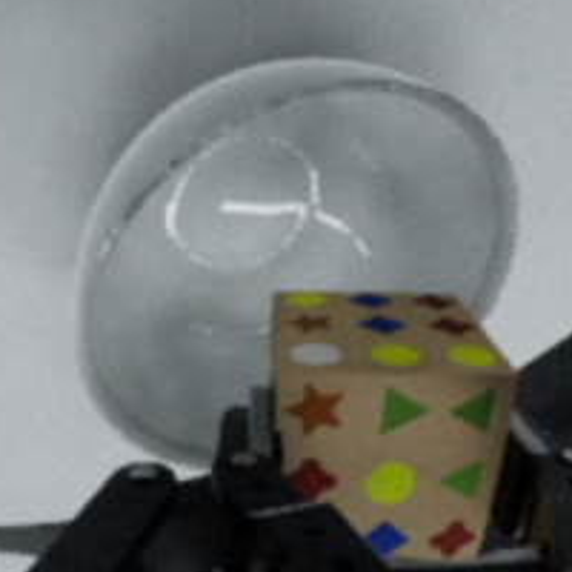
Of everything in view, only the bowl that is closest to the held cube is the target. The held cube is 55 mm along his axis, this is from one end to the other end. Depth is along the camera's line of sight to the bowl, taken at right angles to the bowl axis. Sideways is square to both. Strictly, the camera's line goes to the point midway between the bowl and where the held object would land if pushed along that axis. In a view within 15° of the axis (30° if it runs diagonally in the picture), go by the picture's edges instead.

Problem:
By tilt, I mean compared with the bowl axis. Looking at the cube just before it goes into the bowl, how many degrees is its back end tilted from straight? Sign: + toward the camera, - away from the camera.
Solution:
+29°
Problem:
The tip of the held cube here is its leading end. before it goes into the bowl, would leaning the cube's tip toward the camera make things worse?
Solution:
no
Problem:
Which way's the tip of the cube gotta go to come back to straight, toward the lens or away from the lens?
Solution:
Toward
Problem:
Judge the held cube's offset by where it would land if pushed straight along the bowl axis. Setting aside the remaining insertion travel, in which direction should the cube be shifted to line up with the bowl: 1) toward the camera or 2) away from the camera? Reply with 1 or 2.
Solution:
1
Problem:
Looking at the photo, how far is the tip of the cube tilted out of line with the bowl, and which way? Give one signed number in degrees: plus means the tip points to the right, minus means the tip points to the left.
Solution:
7°
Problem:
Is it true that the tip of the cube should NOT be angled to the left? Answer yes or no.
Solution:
no
